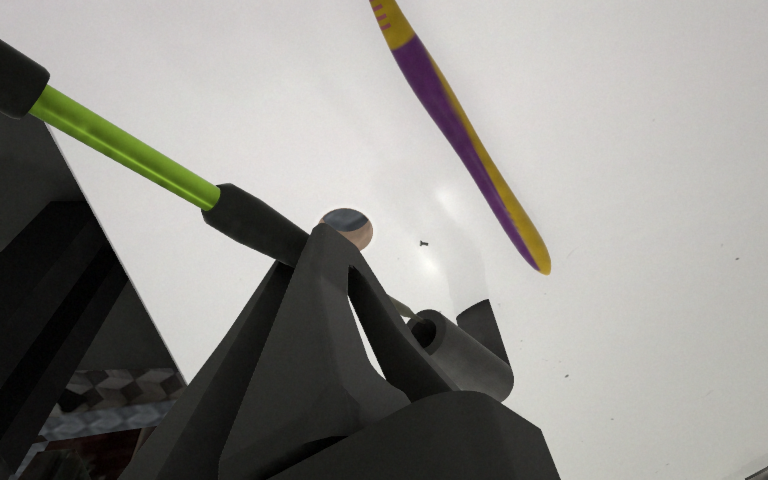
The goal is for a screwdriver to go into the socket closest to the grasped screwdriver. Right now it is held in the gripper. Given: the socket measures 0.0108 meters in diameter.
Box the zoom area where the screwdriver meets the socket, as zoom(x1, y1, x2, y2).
zoom(370, 270, 470, 370)
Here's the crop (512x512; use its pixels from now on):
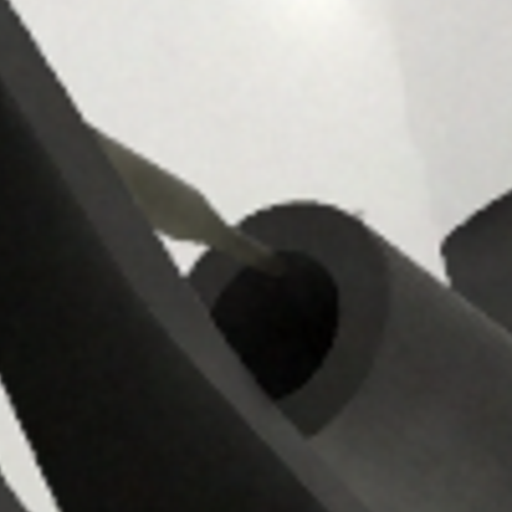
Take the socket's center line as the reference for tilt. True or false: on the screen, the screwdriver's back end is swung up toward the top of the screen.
False
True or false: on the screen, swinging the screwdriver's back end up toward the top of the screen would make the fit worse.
False
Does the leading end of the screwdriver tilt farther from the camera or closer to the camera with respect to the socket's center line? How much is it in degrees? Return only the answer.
5° farther
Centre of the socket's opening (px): (270, 327)
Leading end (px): (284, 272)
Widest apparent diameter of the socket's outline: 166 px
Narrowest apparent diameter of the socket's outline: 124 px
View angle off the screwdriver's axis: 37°
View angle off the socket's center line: 42°
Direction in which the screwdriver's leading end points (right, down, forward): [0.59, 0.42, 0.69]
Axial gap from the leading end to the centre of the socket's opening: 1.8 mm
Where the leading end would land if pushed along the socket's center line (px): (299, 282)
